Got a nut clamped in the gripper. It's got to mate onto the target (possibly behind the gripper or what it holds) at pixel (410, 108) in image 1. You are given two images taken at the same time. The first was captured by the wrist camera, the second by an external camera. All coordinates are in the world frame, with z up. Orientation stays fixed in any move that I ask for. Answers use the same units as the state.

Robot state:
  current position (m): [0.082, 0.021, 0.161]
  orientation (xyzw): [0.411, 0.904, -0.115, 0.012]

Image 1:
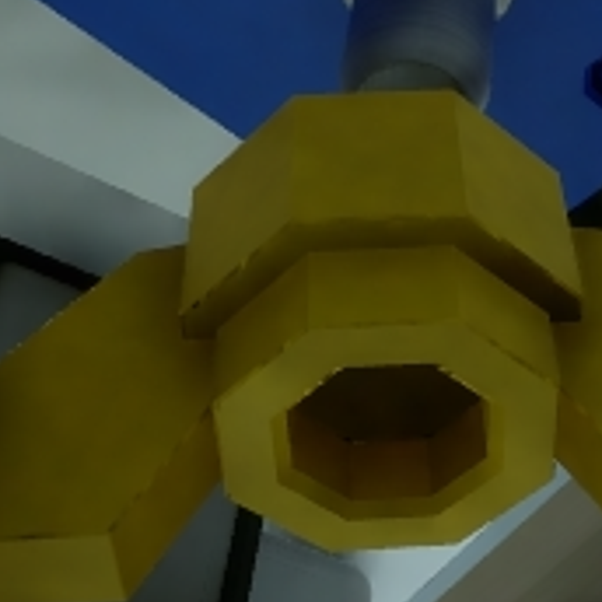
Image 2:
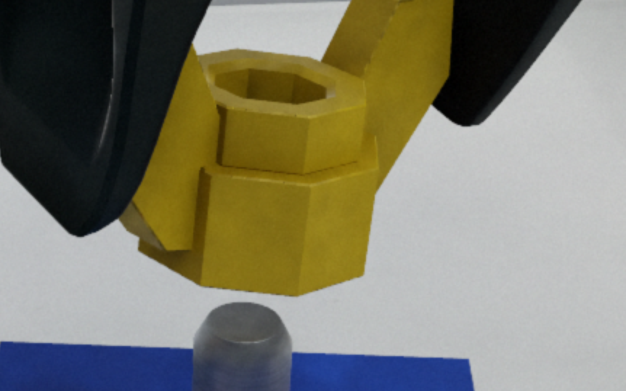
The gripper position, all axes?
[0.082, 0.021, 0.161]
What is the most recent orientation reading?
[0.411, 0.904, -0.115, 0.012]
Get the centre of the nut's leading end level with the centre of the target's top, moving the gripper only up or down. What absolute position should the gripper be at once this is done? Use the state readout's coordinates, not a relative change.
[0.082, 0.021, 0.145]
